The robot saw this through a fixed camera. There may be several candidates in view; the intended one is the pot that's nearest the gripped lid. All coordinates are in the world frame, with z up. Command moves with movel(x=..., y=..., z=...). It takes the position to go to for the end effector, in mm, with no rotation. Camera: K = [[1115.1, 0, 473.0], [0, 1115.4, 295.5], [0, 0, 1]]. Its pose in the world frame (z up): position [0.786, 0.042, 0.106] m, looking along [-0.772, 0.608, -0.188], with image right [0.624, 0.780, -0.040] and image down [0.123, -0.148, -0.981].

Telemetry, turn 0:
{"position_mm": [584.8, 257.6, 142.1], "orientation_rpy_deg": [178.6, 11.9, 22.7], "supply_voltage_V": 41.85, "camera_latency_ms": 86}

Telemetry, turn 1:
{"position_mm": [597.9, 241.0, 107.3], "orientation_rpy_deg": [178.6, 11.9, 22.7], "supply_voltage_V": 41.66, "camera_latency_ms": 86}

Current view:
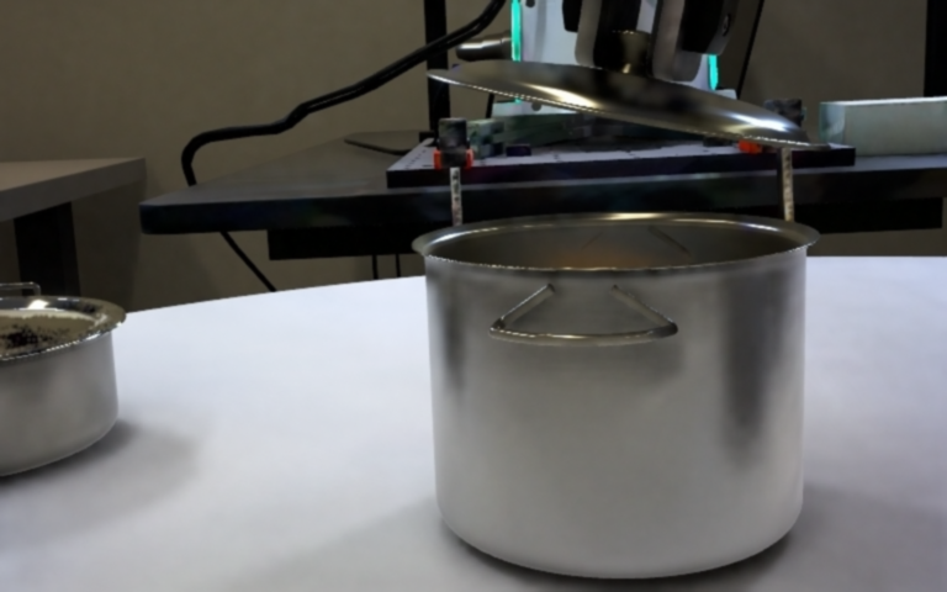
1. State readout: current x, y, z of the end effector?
[597.9, 241.0, 107.3]
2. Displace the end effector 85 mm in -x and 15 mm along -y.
movel(x=512.9, y=226.0, z=107.3)
